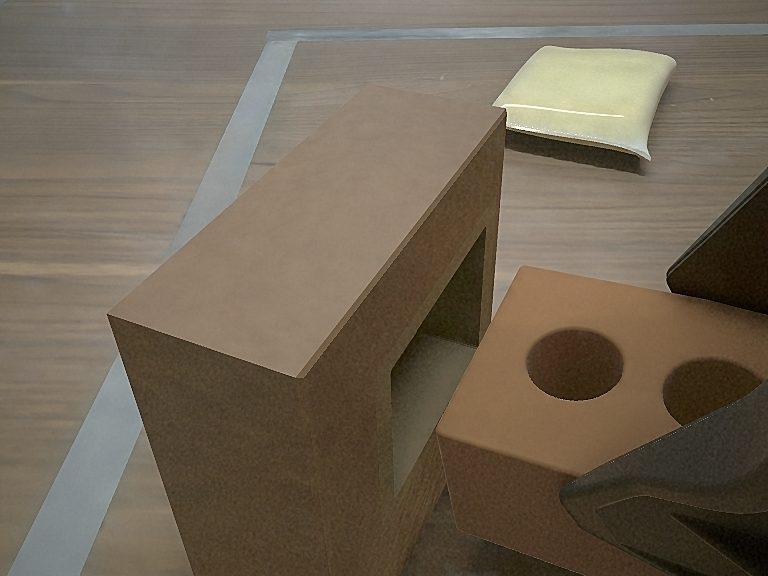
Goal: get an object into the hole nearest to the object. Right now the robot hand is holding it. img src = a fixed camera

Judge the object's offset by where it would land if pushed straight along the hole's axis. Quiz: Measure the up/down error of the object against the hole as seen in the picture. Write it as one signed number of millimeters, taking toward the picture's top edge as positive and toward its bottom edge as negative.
-5.0 mm
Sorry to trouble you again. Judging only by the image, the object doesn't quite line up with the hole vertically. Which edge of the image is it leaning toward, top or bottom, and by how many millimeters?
Bottom, 5.0 mm
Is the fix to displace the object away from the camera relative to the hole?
No
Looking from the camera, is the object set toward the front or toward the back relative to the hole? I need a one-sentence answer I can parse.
It is set toward the back.
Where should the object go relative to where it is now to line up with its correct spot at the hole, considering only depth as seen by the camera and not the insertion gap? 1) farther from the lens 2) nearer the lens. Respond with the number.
2
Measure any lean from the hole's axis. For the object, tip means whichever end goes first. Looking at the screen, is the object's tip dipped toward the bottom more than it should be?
Yes
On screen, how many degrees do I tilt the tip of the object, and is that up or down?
2°, up
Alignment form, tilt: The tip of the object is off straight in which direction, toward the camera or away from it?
The tip is off straight by 5° away from the camera.
